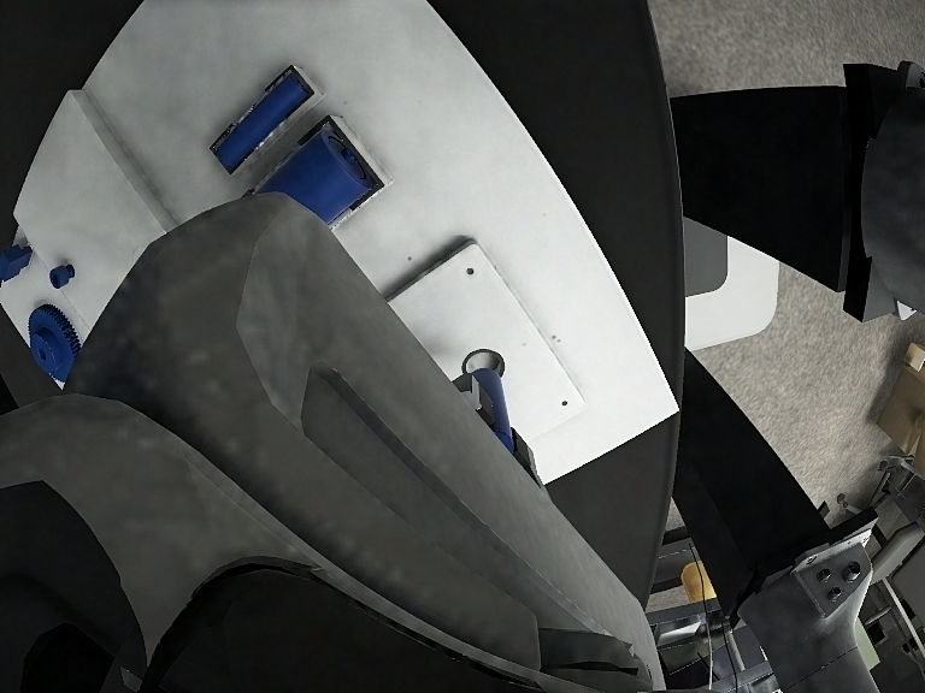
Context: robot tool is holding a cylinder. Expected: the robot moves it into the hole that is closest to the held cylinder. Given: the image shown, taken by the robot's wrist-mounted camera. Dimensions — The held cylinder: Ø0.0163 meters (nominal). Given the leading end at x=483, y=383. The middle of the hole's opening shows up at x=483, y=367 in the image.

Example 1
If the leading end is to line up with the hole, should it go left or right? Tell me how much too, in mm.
0.5 mm right

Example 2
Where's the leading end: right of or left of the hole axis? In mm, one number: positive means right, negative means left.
-0.5

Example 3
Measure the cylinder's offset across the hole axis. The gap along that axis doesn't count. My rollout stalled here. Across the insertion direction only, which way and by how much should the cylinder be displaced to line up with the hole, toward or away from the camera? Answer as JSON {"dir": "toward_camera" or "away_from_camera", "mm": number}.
{"dir": "away_from_camera", "mm": 4.7}

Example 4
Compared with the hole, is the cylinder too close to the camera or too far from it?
Too close
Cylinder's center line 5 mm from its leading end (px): x=484, y=388
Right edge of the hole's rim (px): x=501, y=366
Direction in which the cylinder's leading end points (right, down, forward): [-0.01, -0.39, 0.92]
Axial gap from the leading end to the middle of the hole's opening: 21.9 mm
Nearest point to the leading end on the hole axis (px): x=485, y=391
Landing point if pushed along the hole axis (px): x=481, y=359
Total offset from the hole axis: 4.7 mm
